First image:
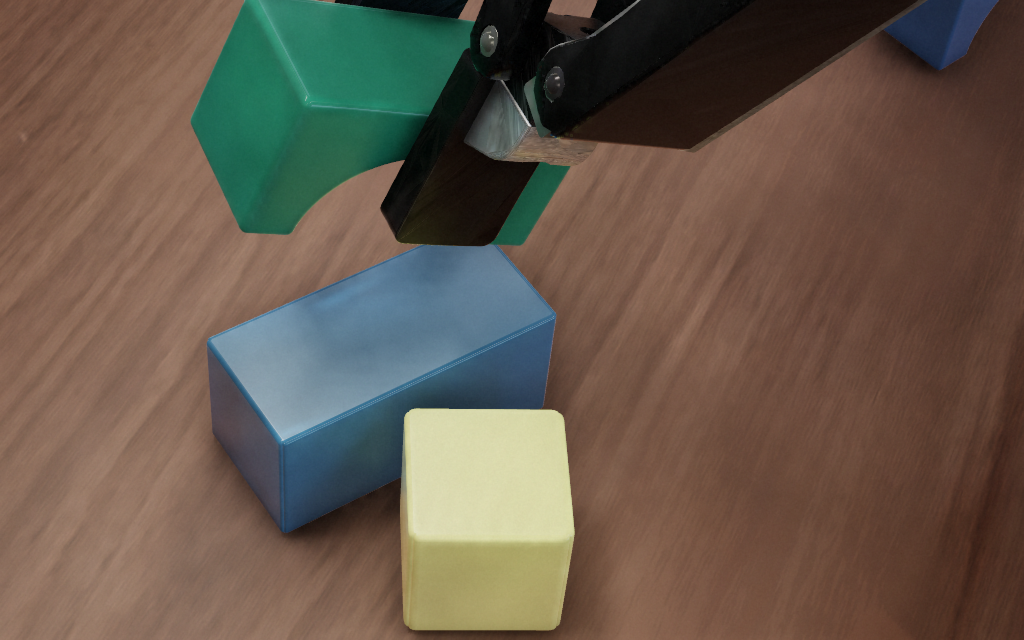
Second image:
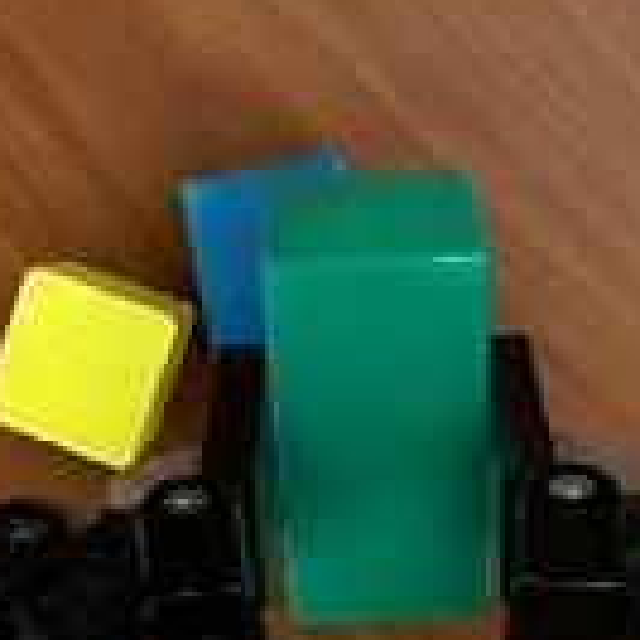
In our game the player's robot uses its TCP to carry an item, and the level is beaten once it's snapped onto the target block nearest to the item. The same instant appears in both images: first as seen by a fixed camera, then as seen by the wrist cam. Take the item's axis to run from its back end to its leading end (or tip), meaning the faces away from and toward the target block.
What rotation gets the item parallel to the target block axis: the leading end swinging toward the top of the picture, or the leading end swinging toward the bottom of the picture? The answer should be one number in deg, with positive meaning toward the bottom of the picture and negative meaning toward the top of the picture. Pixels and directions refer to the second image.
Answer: 23.9
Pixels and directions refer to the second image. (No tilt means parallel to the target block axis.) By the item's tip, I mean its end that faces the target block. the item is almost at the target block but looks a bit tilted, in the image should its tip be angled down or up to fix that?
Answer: its tip should be angled down.
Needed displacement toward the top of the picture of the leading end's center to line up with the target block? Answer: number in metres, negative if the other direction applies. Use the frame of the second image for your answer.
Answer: -0.0004
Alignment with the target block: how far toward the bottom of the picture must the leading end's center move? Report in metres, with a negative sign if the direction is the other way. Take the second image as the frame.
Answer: 0.0004
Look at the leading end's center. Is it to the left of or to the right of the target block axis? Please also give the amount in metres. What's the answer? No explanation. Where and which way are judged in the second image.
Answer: right, 0.0139 m
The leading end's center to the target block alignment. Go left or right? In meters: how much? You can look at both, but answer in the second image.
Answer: left, 0.0139 m
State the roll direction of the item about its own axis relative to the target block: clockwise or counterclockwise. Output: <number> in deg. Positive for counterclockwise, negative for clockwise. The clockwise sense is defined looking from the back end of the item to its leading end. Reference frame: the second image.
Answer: -9.8
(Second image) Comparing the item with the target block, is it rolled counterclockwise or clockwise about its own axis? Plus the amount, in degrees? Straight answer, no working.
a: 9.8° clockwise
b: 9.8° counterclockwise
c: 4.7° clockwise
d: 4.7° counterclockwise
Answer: a
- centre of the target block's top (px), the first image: (383, 326)
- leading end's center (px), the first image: (359, 187)
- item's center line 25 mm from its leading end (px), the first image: (416, 82)
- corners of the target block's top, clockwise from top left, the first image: (201, 337), (477, 217), (561, 315), (280, 447)
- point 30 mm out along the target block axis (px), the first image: (388, 216)
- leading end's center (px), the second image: (376, 349)
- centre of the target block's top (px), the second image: (294, 337)
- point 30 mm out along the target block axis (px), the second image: (283, 356)
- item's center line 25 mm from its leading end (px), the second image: (379, 439)
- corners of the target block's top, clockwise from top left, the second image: (175, 181), (340, 147), (413, 489), (249, 522)
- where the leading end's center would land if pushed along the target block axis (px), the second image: (374, 335)
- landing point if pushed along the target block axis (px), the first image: (357, 273)
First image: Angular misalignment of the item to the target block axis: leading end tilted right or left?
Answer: left
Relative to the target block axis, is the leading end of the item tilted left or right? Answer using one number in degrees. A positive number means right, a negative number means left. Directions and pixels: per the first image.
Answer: -22.1
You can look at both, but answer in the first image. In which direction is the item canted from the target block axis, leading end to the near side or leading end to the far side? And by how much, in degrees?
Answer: near side, 9.5°
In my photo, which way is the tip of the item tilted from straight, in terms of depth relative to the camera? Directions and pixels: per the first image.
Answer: Toward the camera
